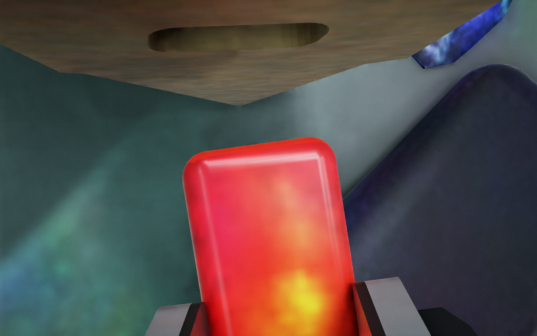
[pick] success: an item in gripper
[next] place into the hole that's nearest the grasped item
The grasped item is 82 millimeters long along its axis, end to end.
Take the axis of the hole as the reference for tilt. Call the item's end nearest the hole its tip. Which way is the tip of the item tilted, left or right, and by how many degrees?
Left, 6 degrees
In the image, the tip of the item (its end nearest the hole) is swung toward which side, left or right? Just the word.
left
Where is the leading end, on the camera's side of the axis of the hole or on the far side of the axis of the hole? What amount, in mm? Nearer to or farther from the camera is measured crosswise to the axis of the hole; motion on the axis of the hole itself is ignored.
Camera's side, 3.3 mm
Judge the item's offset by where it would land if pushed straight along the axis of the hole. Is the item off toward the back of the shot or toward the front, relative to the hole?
Toward the front
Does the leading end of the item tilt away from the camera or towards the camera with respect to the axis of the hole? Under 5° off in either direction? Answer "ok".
ok
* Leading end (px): (253, 144)
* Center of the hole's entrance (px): (236, 39)
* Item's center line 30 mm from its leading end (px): (282, 328)
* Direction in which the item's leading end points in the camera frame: [-0.16, -0.99, -0.02]
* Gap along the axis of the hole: 17.6 mm
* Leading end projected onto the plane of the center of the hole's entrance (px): (247, 33)
